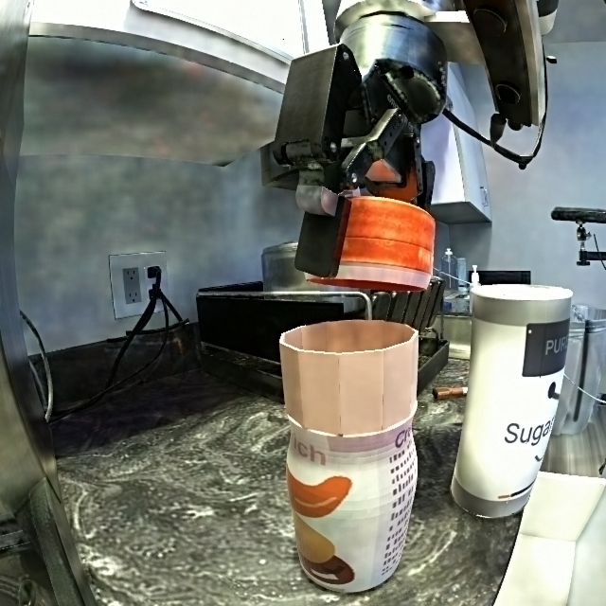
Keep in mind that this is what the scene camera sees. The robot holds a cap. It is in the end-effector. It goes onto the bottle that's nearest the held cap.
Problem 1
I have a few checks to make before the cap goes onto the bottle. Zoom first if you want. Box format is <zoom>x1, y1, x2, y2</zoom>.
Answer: <zoom>180, 170, 490, 480</zoom>
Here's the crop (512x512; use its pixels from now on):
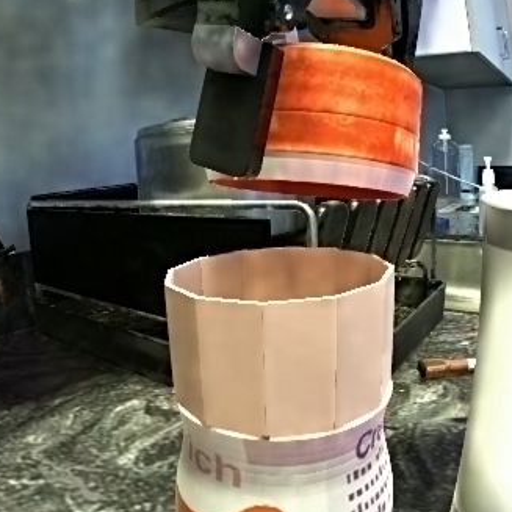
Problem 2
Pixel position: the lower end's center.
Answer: (307, 190)
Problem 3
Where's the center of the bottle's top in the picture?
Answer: (279, 269)
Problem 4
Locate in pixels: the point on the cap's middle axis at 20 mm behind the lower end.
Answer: (311, 130)
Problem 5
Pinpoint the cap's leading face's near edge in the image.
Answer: (313, 181)
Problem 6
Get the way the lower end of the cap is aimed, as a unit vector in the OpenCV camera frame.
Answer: [-0.08, 1.00, 0.01]
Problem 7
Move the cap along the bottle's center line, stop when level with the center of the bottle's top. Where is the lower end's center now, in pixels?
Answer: (310, 248)
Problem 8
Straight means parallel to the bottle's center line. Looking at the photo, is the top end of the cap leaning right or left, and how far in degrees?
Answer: Right, 7.3°
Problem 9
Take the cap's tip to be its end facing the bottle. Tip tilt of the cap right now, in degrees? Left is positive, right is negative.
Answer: +7.3°
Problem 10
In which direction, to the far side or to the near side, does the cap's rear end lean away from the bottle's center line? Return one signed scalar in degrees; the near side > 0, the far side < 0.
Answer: -8.4
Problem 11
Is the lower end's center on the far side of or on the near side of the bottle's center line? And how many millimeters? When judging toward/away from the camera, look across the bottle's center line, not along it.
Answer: 28.1 mm to the far side
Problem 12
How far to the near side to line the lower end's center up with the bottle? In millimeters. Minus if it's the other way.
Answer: 28.1
